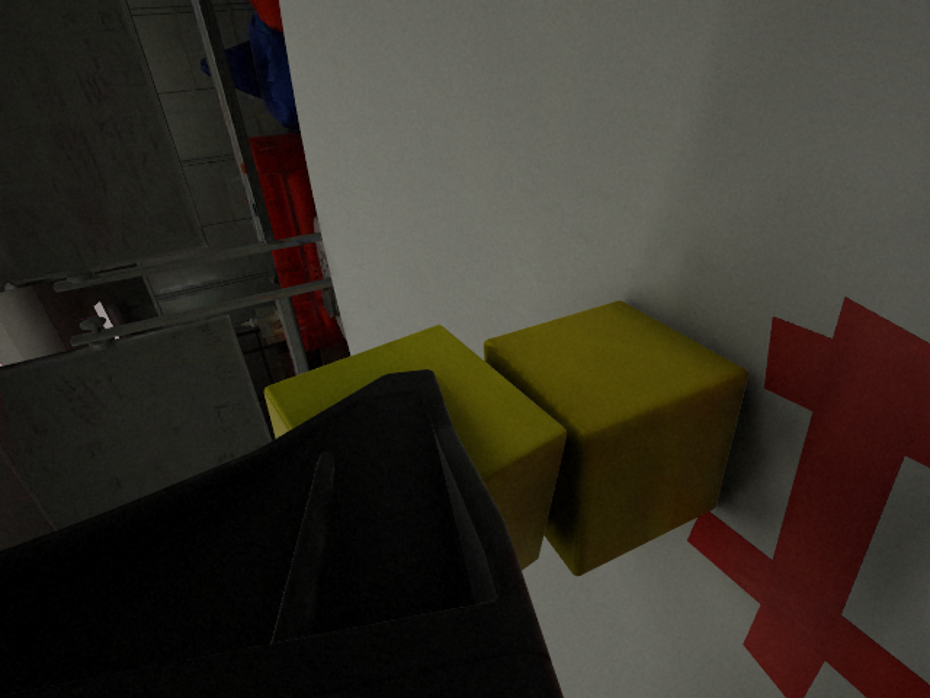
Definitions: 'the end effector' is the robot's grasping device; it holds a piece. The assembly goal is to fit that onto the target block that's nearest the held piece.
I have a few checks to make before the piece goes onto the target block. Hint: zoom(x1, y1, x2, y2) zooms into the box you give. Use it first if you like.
zoom(330, 268, 760, 698)
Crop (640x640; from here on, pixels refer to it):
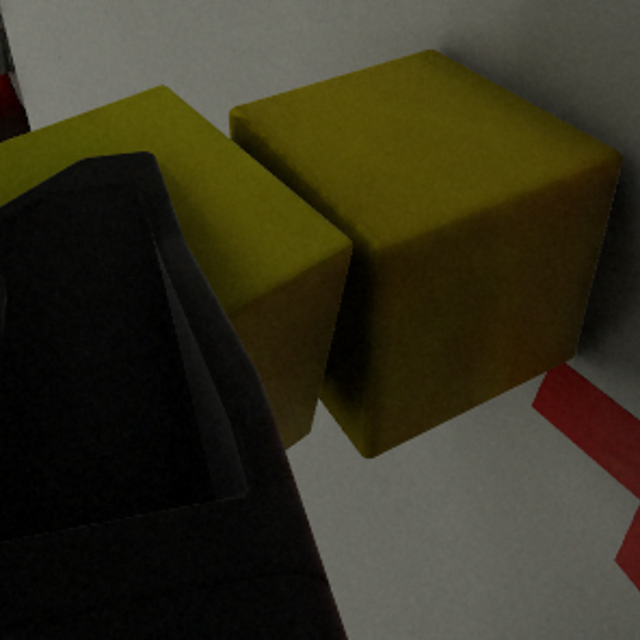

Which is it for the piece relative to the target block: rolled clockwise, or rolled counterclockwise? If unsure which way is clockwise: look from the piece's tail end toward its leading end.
Clockwise

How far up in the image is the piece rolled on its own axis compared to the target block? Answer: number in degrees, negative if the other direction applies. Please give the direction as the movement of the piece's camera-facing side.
-8

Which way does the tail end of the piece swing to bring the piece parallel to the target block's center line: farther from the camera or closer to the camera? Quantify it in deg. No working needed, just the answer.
10 degrees farther

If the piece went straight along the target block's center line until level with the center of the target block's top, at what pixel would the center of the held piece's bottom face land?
(278, 240)

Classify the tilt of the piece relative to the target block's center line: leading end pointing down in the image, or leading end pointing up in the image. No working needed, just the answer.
Up

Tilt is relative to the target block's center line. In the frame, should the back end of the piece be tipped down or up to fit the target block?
up

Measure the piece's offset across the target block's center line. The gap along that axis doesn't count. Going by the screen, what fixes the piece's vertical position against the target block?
Bring it lower

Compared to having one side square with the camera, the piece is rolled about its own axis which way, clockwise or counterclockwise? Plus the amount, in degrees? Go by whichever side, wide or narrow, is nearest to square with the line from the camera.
35 degrees counterclockwise

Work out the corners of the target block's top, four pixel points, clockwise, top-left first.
(224, 105), (376, 250), (364, 466), (237, 294)

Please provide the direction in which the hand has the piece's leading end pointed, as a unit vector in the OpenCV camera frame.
[0.80, -0.32, 0.50]

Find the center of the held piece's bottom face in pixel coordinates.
(238, 255)

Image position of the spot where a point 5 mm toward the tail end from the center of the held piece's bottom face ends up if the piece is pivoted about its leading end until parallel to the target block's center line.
(214, 264)

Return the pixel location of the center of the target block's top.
(291, 277)

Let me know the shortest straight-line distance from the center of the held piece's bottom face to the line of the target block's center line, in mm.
7.0
